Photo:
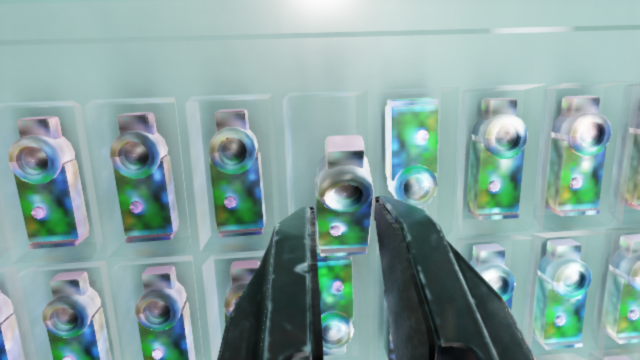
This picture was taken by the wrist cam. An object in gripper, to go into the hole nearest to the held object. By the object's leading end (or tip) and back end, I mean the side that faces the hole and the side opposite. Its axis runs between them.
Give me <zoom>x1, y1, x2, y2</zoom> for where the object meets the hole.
<zoom>140, 0, 480, 340</zoom>
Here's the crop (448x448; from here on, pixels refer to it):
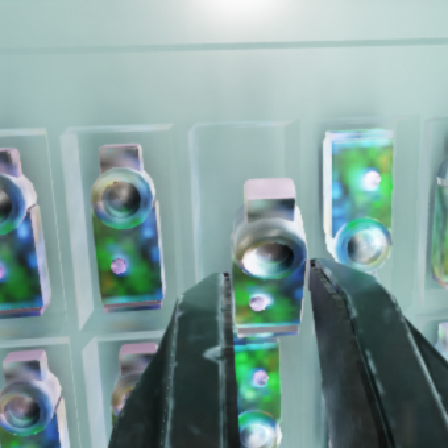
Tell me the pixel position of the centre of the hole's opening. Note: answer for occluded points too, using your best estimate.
[247, 225]
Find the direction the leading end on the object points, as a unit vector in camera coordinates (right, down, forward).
[-0.04, -0.70, 0.71]
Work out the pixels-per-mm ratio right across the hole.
5.0
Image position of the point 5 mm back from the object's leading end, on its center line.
[268, 267]
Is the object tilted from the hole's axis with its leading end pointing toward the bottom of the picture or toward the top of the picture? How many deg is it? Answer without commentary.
Up, 31 degrees
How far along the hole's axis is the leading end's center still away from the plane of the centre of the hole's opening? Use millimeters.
Unclear when looking along the axis: about 6 to 19 mm. A look from the side would help.
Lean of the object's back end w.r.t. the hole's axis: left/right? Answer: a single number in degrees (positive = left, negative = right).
2
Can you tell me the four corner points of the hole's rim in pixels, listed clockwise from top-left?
[187, 122], [300, 118], [301, 318], [197, 324]
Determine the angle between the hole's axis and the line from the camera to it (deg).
14 degrees
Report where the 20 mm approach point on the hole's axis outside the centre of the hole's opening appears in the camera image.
[259, 250]
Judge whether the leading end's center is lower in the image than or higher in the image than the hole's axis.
Lower
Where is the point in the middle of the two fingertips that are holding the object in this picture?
[266, 272]
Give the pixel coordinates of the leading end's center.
[266, 247]
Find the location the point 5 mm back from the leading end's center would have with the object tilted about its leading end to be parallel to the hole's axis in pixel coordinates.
[270, 254]
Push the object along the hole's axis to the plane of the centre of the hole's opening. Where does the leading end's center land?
[259, 234]
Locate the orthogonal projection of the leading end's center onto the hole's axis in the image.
[253, 237]
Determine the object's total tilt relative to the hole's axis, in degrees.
31 degrees
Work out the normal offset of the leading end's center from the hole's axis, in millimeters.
3 mm
